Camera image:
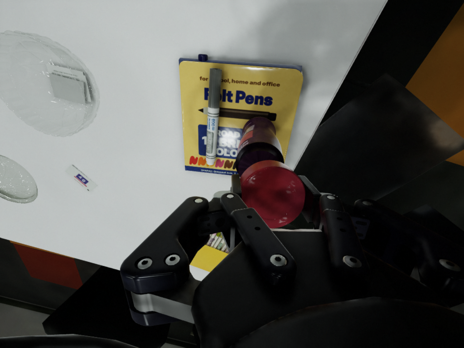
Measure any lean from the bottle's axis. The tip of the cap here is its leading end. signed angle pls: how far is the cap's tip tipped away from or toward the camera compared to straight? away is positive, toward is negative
+14°
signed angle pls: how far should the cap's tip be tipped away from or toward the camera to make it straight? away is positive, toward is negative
-14°
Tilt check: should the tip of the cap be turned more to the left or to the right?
right
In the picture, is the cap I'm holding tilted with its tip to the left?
Yes
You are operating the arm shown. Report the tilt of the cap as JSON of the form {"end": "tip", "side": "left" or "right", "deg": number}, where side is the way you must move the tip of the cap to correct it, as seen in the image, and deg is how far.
{"end": "tip", "side": "right", "deg": 7}
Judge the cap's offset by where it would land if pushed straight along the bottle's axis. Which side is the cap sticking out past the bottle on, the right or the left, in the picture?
right
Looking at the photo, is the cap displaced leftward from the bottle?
No
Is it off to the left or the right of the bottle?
right
